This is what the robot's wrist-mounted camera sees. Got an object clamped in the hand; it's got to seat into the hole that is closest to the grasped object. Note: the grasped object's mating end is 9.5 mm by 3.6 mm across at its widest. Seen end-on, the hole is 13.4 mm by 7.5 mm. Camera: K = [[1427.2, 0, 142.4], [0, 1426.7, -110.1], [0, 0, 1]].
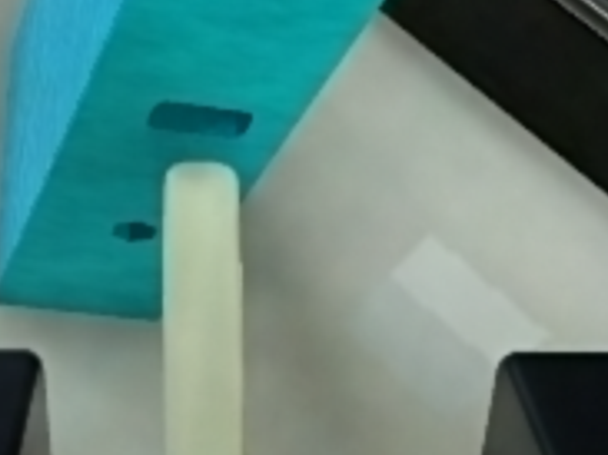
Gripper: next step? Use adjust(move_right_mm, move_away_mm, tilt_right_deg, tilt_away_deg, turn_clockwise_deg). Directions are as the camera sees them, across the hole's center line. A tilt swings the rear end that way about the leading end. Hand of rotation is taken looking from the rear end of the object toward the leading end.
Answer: adjust(-0.1, 0.3, 0, -1, 14)
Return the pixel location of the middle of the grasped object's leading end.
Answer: (200, 165)
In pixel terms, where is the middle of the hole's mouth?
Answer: (199, 120)
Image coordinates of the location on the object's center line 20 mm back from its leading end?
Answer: (202, 319)
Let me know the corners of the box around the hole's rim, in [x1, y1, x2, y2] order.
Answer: [147, 101, 252, 137]
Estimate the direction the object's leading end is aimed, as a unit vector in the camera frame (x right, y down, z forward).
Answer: [0.01, -0.80, 0.59]
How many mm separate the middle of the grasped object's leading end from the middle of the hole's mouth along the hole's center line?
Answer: 6.7 mm
